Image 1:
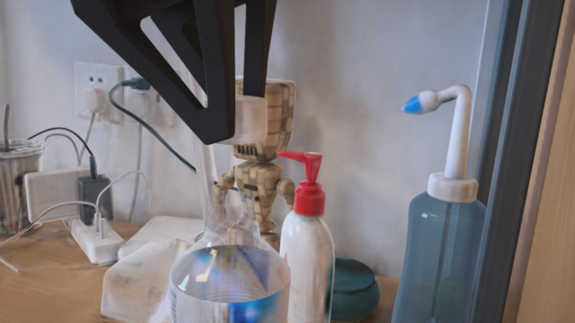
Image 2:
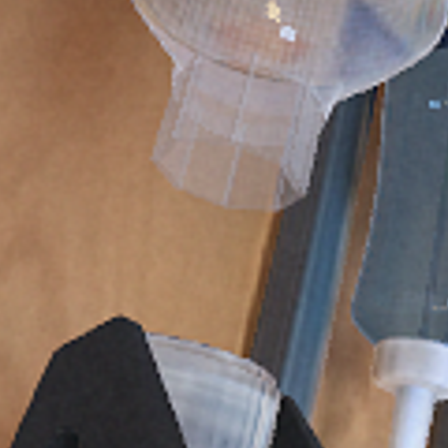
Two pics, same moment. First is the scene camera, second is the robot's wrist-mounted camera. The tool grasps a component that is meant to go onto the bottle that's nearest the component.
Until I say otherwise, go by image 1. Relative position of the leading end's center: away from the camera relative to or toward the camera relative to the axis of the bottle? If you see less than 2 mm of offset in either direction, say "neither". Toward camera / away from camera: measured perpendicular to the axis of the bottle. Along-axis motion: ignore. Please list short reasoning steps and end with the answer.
Image 1: leading end at [235, 139], bottle at [230, 198]
Image 2: leading end at [182, 360], bottle at [227, 176]
Let g be the gap along the axis, d the offset away from image 1's camera, and s the offset to the right in image 1
s ≈ 1.4 mm
In image 1 it looks 27.2 mm out along the axis: 0.94 g + 0.33 d = 27.2
In image 2 it looks 0.4 mm across the axis (right is positive): 0.96 d - 0.27 s = 0.4
Solving: g = 28.7 mm, d = 0.8 mm
So: neither
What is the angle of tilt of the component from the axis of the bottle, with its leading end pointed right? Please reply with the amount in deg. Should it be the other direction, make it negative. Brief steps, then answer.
Leading end at [235, 139]
10 mm back along its center line: [235, 118]
If it were straight, that would be at [235, 118]
The difference has a component of 0.3 px left
At about 2.2 px/mm, that's 0.3 / 2.2 = 0.1 mm
Its back end leans asin(0.1 / 10) = 1° that way, so its leading end points right
So: +1
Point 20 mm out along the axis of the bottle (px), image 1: [231, 157]
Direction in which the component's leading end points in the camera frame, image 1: [-0.04, 0.97, 0.23]
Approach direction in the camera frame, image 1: [-0.06, 0.97, 0.25]
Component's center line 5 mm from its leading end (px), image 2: [174, 393]
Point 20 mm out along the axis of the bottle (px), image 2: [194, 300]
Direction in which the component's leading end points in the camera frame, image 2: [0.22, -0.90, 0.38]
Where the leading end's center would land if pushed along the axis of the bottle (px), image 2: [229, 181]
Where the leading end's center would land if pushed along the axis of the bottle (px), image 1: [233, 197]
